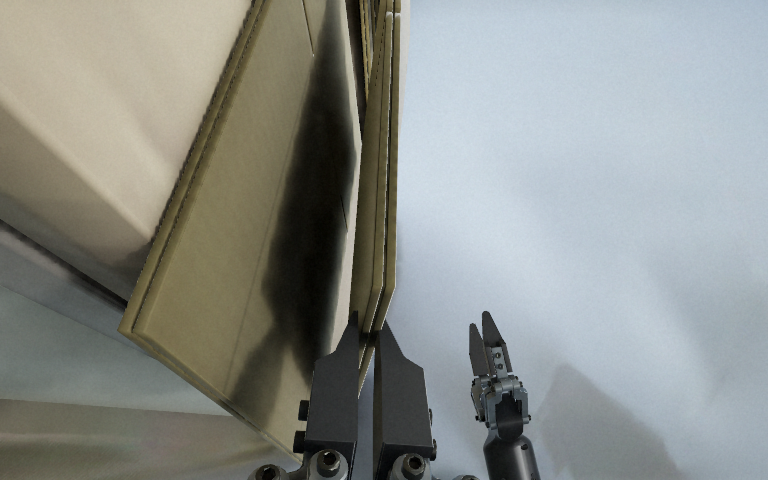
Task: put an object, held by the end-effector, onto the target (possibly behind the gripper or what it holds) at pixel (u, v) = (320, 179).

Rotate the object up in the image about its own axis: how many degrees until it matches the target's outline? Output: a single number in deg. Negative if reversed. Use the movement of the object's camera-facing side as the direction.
0
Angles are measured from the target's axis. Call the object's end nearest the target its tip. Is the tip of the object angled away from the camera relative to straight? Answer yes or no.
no
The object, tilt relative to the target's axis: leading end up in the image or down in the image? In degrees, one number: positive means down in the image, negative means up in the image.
-4
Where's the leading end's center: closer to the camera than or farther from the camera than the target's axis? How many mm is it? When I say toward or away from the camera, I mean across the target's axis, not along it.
Unclear from this view: probably between 14.0 mm closer and 3.0 mm closer. A closer look or another angle would help.
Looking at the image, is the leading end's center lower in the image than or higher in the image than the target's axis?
Lower
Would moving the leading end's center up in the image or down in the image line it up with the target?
Up
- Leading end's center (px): [362, 186]
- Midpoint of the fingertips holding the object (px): [366, 312]
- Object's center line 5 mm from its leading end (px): [371, 187]
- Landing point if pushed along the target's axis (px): [318, 184]
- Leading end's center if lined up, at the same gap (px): [364, 181]
